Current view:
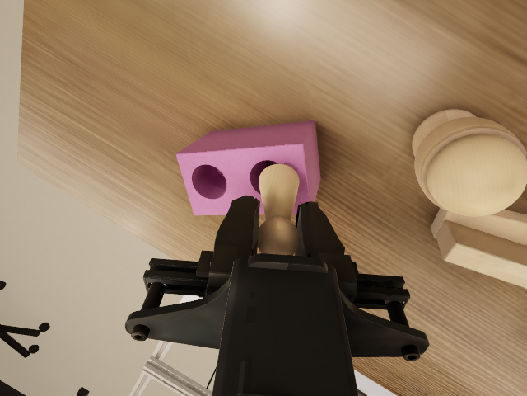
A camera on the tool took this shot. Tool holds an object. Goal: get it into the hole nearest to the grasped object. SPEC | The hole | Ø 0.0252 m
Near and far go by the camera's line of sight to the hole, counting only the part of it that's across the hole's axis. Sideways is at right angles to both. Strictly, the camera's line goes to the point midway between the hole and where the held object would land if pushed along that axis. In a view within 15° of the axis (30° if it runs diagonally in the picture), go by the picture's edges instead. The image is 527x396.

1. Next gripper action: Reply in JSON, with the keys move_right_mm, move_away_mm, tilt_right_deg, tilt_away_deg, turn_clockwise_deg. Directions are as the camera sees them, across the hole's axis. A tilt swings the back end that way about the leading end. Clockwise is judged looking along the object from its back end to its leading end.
{"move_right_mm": -5.8, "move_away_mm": 4.5, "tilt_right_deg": -14, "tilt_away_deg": -1, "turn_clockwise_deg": 0}
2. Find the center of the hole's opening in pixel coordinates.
(269, 179)
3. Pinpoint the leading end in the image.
(278, 181)
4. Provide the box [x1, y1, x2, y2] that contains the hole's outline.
[249, 160, 289, 197]
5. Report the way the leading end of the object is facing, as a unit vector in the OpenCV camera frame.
[0.05, -0.58, 0.81]
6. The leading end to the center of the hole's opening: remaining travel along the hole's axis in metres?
0.0044 m
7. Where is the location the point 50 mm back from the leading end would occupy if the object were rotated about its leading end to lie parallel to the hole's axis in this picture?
(254, 225)
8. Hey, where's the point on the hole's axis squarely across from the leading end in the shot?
(267, 182)
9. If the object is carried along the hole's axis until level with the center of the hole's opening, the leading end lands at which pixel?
(280, 178)
